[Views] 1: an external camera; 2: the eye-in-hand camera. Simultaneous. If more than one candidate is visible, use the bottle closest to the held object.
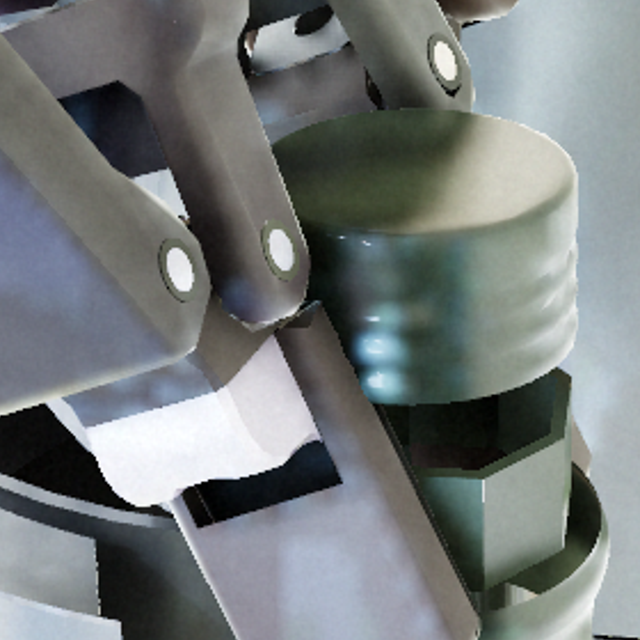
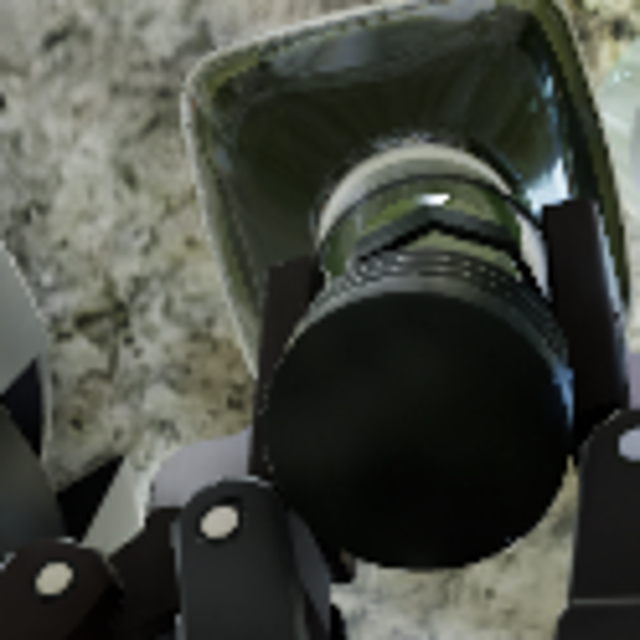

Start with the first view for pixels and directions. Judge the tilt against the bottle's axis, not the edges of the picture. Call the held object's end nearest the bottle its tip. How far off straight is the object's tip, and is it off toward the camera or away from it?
10°, toward the camera
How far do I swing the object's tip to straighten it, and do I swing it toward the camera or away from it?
10°, away from the camera
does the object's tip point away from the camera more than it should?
no
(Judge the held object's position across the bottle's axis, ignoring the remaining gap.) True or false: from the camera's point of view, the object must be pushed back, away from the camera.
False
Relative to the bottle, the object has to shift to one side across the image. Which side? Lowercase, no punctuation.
right
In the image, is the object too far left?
Yes
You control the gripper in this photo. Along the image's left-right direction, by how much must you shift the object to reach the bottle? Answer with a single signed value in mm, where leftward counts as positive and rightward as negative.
-3 mm
